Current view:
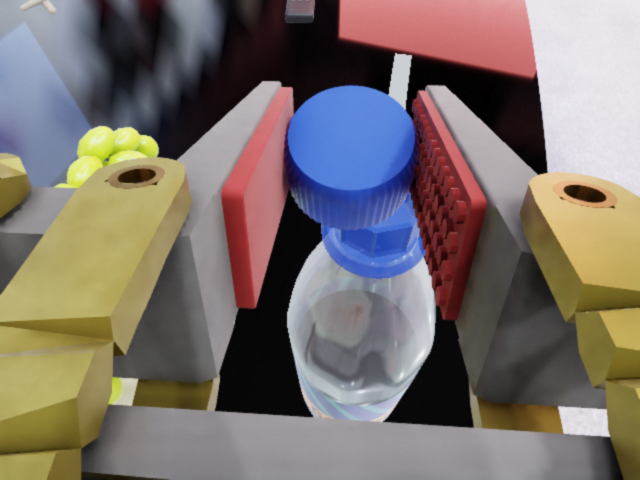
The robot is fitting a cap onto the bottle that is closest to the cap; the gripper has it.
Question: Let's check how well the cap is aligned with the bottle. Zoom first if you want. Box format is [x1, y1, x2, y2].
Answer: [190, 70, 490, 370]
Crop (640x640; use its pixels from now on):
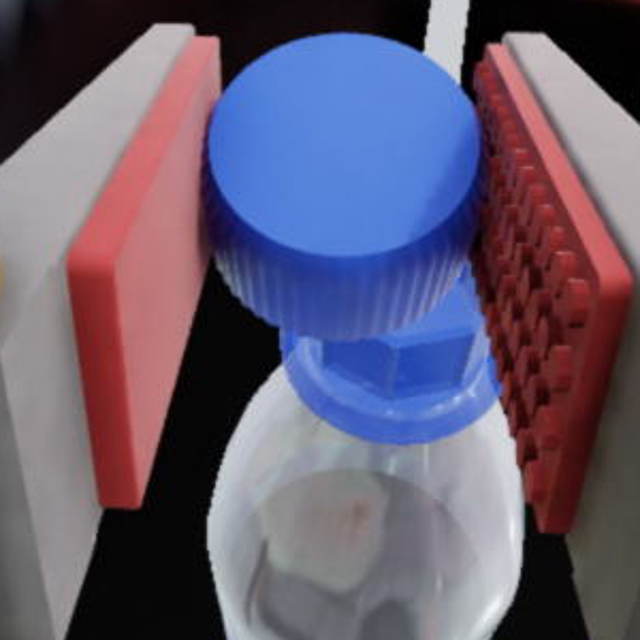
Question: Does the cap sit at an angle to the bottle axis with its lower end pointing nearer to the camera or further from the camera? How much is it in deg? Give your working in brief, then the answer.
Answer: If it were straight, the cap would be seen about 41° from end-on
It's seen about 32° from end-on
Its back end leans 41 - 32 = 9° nearer to the camera, so its lower end points further from the camera
Answer: 9° further
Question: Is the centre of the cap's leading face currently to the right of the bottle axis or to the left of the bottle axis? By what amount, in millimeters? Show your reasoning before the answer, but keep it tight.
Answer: Lower end at x=339, y=223, bottle at x=408, y=263
Gap along the axis ≈ 6.8 mm
Pushed straight on, it lands at x=337, y=260
Its miss has a component of 71.1 px to the left
Scale that way ≈ 8.19 px/mm
Offset = 71.1 / 8.19 = 8.7 mm
Answer: 8.7 mm left
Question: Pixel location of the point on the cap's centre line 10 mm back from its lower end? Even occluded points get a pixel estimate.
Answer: x=341, y=173
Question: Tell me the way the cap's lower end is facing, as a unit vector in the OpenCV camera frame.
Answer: [0.04, 0.39, 0.92]
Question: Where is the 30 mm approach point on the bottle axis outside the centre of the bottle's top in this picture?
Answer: x=442, y=63
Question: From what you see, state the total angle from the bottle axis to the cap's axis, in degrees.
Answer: 9
